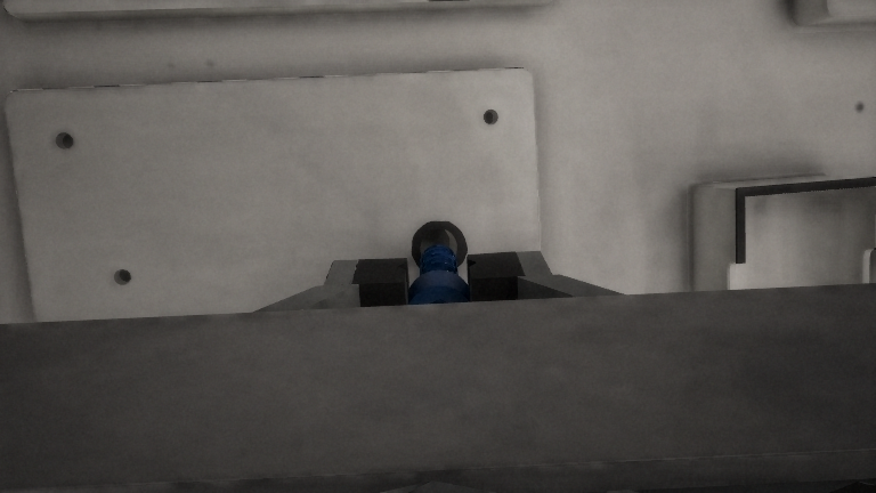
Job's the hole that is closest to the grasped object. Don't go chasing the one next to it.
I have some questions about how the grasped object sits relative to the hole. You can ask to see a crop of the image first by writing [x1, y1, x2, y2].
[370, 200, 500, 330]
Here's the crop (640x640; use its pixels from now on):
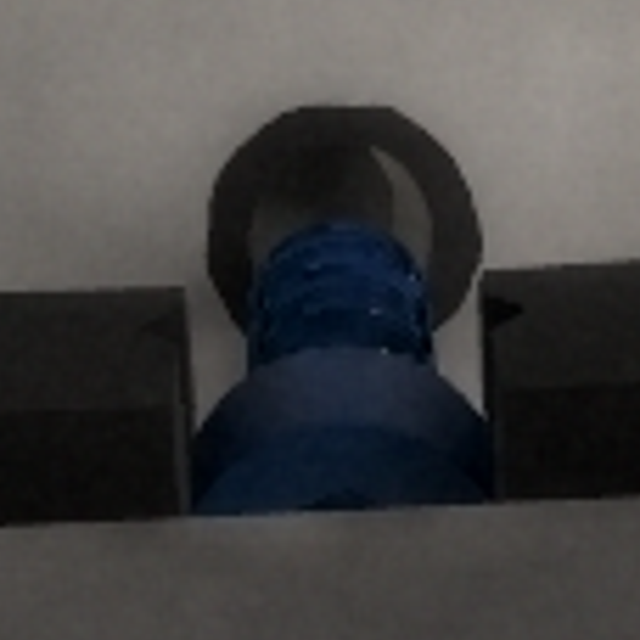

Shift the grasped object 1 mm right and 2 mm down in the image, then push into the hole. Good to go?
No. That move goes the wrong way. Tilt the grasped object's back end 10° right and 13° up in the image, pivoting on its leading end. Move the grasped object 1 mm right and 2 mm up in the image. Then push it straight in.

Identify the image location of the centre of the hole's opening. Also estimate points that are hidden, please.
(343,237)

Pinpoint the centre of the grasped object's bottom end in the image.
(338,301)

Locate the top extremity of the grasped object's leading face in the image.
(338,215)

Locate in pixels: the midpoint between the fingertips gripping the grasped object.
(340,439)

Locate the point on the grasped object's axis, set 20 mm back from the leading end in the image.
(339,481)

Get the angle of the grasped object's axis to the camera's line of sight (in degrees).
21°

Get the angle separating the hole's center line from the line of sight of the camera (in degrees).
12°

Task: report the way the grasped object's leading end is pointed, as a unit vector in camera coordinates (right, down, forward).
[0.00, -0.34, 0.94]

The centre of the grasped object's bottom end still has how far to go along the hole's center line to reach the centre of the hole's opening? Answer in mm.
Can't tell exactly from nearly end-on: roughly 1 to 18 mm. A side view would help.

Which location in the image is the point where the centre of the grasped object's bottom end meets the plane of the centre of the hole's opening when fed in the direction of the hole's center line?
(325,290)
